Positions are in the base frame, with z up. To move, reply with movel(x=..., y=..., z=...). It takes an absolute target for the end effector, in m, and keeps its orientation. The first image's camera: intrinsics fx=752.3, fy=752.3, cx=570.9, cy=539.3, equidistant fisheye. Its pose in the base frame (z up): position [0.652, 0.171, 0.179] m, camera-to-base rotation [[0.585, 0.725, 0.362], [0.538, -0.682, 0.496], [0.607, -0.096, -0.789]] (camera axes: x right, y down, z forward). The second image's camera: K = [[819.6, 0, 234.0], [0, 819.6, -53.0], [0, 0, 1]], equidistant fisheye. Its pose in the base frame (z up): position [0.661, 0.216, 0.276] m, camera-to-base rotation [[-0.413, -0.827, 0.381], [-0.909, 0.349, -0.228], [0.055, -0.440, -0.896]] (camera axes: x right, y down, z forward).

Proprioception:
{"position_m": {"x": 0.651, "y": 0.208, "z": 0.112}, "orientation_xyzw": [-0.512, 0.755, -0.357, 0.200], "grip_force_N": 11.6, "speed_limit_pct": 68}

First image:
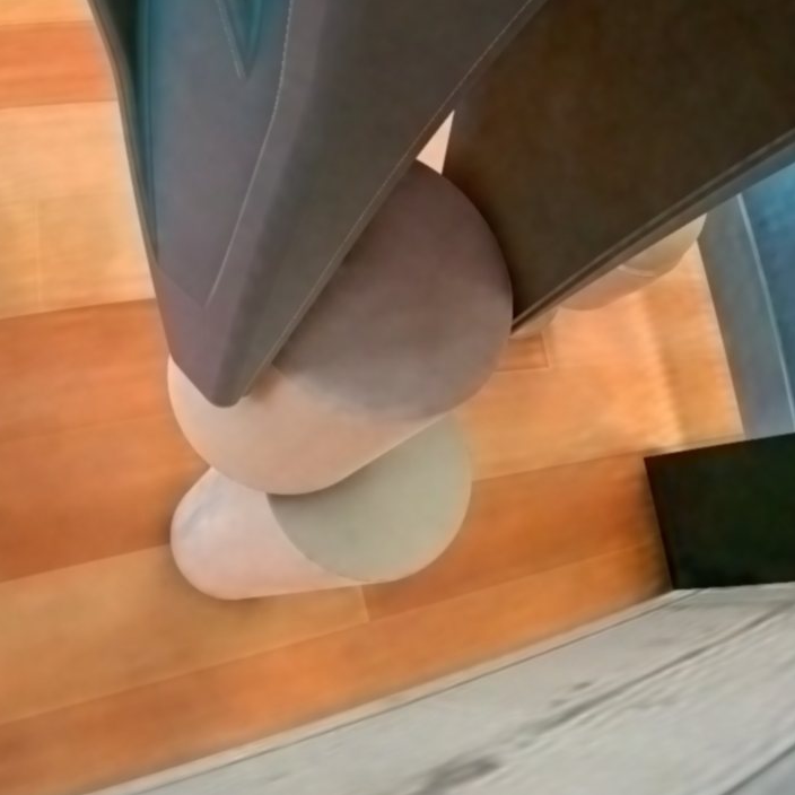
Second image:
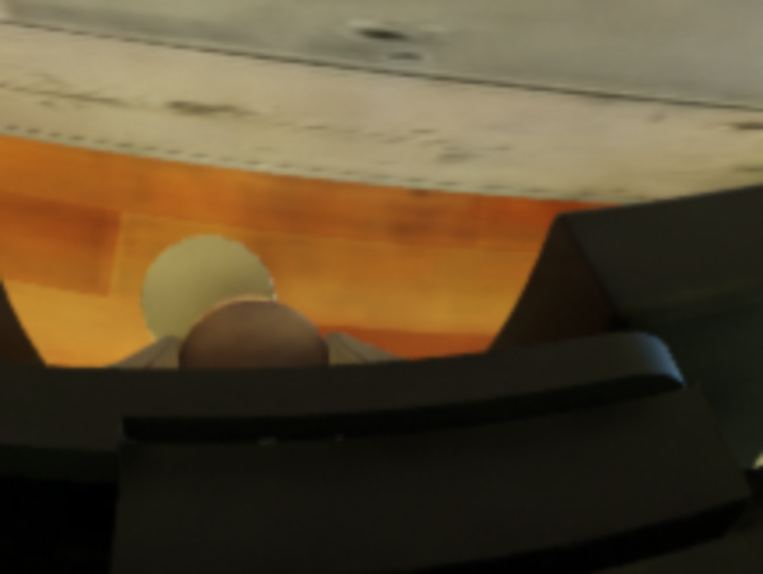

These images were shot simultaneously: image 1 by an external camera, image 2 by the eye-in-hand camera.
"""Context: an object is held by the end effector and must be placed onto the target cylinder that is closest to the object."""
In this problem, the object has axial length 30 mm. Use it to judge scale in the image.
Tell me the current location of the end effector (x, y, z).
{"x": 0.651, "y": 0.208, "z": 0.112}
